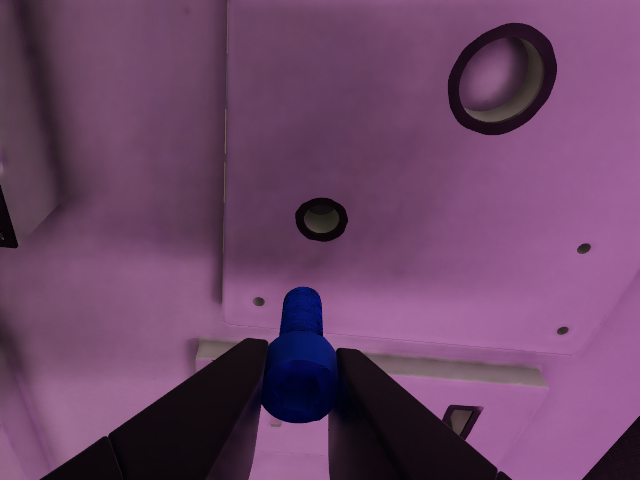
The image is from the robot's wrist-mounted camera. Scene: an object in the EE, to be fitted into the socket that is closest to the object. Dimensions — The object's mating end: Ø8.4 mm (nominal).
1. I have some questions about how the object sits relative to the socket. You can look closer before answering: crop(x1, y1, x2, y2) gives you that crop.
crop(130, 90, 510, 470)
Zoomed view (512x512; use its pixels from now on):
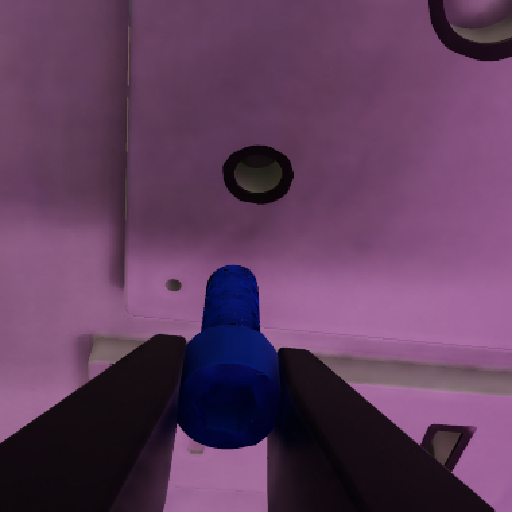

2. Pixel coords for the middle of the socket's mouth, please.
(258, 175)

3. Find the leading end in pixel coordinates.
(232, 287)

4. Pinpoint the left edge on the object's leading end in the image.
(206, 287)

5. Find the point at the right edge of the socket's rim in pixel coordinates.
(282, 175)

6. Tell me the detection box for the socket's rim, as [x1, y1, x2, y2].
[234, 154, 282, 195]

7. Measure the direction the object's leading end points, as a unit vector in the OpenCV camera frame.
[-0.04, -0.37, 0.93]

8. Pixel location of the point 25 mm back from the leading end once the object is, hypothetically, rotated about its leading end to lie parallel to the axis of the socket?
(228, 422)

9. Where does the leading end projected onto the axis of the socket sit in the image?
(260, 247)

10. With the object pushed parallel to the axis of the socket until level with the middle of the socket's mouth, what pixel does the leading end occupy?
(234, 211)

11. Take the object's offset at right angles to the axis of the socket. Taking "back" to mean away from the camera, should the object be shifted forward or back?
forward

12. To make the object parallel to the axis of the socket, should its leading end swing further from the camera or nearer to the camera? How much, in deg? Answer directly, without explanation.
Nearer, 12 degrees

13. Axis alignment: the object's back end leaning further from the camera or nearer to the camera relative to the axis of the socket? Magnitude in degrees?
Nearer, 12 degrees
